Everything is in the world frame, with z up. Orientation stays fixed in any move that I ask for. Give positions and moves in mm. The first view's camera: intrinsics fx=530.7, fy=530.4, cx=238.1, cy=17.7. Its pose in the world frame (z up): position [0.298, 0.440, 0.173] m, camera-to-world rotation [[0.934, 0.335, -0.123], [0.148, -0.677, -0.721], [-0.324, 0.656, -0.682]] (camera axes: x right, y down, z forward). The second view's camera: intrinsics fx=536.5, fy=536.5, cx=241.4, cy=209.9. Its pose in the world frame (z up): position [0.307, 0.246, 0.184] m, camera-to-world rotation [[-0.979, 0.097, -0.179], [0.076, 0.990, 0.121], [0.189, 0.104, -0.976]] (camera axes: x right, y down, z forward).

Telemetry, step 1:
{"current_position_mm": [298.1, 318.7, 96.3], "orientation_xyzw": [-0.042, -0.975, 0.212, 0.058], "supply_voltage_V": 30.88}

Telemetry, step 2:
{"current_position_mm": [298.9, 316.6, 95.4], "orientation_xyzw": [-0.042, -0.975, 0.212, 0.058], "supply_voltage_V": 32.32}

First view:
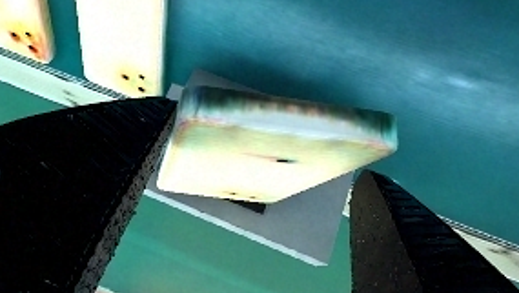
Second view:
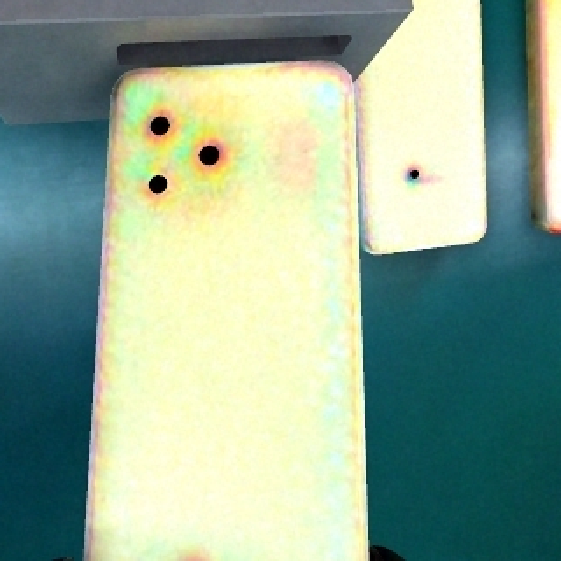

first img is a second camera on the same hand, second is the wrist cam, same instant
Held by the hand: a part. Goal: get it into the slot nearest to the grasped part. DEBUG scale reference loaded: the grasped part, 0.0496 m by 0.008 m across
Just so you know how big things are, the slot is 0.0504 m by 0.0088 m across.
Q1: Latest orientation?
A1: [-0.042, -0.975, 0.212, 0.058]
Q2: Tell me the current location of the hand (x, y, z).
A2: [298.9, 316.6, 95.4]
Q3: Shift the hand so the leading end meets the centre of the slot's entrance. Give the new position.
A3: [296.7, 312.0, 91.8]
